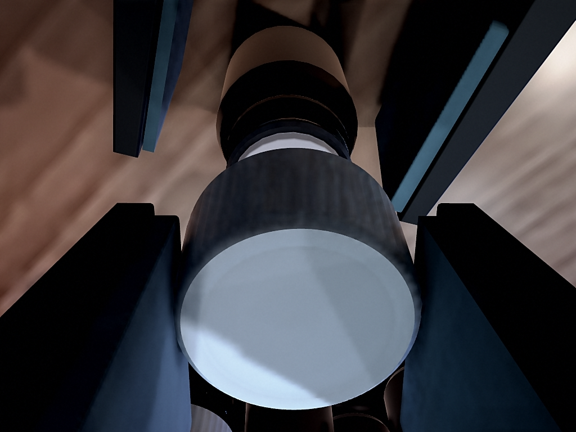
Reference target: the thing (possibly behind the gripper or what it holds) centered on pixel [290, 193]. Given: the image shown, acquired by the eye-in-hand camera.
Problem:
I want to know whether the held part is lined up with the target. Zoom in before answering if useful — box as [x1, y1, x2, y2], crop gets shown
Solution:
[80, 100, 400, 420]
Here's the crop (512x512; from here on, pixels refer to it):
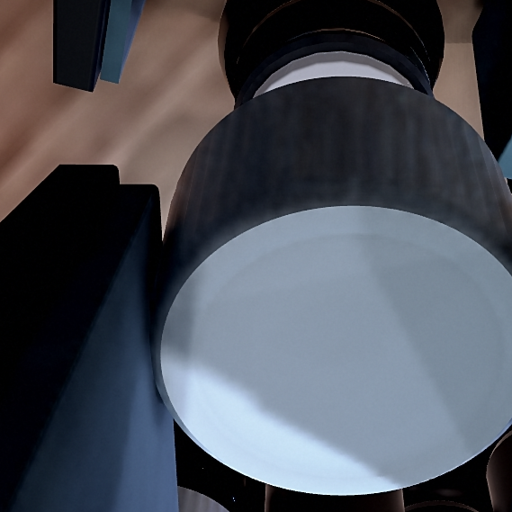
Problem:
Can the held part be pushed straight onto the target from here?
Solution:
Yes. It's lined up and straight, so push it straight on.
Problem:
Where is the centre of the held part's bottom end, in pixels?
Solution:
(341, 231)
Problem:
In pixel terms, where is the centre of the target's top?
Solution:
(336, 149)
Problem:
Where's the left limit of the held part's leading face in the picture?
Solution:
(171, 240)
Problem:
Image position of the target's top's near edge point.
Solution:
(332, 60)
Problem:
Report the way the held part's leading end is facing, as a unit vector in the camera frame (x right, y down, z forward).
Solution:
[-0.02, -0.50, 0.86]
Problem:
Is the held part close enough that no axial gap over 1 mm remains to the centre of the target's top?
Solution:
no
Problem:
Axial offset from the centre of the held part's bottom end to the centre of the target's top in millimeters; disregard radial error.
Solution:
10.6 mm
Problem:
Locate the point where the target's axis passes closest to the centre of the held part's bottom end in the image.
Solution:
(339, 214)
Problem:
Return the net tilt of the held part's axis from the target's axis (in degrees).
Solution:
1 deg
